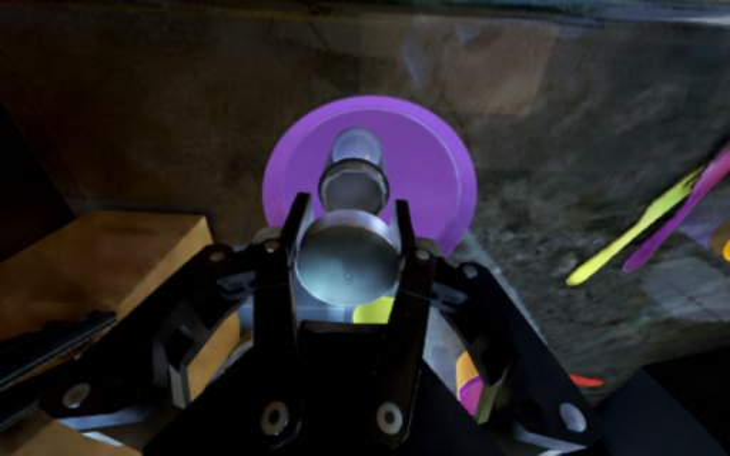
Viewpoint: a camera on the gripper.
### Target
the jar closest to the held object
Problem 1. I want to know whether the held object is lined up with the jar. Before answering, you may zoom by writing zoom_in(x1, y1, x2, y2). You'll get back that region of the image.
zoom_in(230, 140, 450, 360)
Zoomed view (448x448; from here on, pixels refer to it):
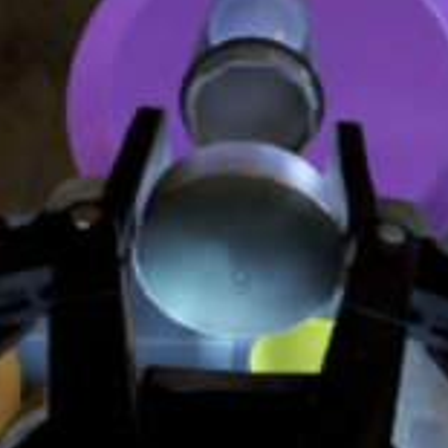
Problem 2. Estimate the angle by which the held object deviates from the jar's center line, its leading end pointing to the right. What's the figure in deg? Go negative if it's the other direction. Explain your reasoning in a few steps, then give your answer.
Leading end at (242, 228)
10 mm back along its center line: (240, 256)
If it were straight, that would be at (240, 258)
The difference has a component of 0.2 px to the left
At about 4.84 px/mm, that's 0.2 / 4.84 = 0.0 mm
Its back end leans asin(0.0 / 10) = 0° that way
So: 0
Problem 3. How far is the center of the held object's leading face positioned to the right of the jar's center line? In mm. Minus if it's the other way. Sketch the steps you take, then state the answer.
Leading end at (242, 228), jar at (251, 123)
Gap along the axis ≈ 40.3 mm
Pushed straight on, it lands at (248, 140)
Its miss has a component of 1.3 px to the left
Scale that way ≈ 3.53 px/mm
Offset = 1.3 / 3.53 = 0.4 mm
So: -0.4
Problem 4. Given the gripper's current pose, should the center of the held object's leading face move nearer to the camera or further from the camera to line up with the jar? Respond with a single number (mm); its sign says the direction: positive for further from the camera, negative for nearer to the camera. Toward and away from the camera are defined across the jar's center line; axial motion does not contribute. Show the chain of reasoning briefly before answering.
Leading end at (242, 228), jar at (251, 123)
Gap along the axis ≈ 40.3 mm
Pushed straight on, it lands at (248, 140)
Its miss has a component of 17.6 px further from the camera
Scale that way ≈ 3.12 px/mm
Offset = 17.6 / 3.12 = 5.6 mm
So: -5.6
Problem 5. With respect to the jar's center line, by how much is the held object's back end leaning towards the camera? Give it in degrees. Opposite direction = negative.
3
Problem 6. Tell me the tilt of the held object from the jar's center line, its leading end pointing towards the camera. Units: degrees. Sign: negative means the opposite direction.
-3
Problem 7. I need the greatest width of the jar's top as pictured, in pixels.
133
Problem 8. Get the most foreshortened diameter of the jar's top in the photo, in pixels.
118
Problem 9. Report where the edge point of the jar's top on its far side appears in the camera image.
(247, 179)
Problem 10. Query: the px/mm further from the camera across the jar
3.2
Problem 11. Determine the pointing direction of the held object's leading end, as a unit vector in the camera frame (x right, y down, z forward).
[-0.01, -0.50, 0.87]
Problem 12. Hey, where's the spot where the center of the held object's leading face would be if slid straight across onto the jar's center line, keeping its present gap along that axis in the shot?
(245, 208)
